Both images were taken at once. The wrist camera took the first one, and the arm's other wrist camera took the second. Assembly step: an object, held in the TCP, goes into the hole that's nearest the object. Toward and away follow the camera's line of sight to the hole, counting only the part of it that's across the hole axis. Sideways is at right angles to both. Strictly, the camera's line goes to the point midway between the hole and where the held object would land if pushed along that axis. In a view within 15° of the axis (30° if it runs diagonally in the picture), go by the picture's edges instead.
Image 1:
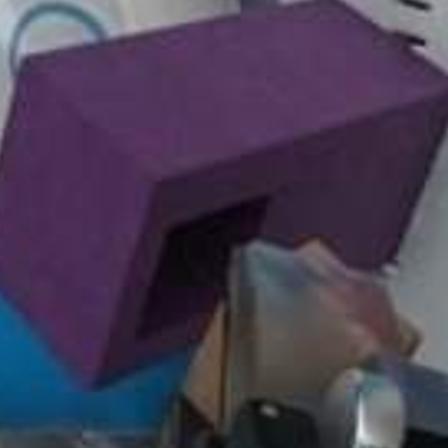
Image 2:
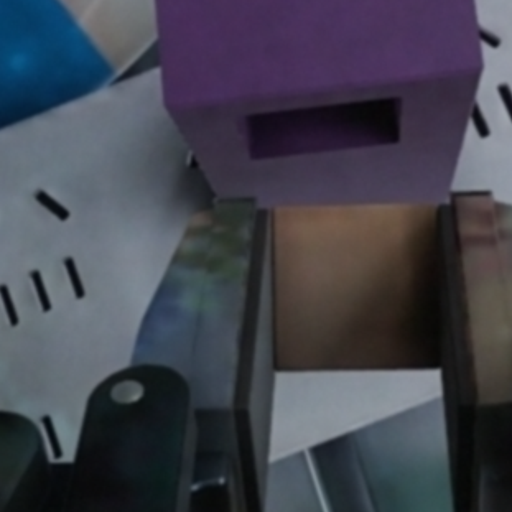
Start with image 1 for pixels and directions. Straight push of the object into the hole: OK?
Not yet. Swing the object's tail end 8° closer to the camera, pivoting on its leading end. Move the object 4.9 mm farther from the camera. Then push it straight in.
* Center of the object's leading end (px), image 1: [248, 313]
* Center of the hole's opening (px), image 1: [203, 266]
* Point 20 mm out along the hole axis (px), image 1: [299, 358]
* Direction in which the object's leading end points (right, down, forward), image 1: [-0.68, -0.53, 0.51]
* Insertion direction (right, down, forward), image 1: [-0.64, -0.46, 0.62]
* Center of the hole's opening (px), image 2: [321, 130]
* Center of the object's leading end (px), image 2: [354, 213]
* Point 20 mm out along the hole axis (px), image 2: [337, 280]
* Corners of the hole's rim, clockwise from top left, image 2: [232, 116], [402, 96], [399, 142], [250, 160]
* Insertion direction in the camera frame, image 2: [-0.10, -0.98, 0.19]
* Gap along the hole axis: 12.4 mm
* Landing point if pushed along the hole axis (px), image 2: [343, 119]
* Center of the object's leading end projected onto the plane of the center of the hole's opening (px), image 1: [190, 256]
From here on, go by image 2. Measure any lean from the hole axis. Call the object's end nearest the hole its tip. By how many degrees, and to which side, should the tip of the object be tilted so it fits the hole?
5° to the left
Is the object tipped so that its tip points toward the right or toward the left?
Its tip points toward the right.
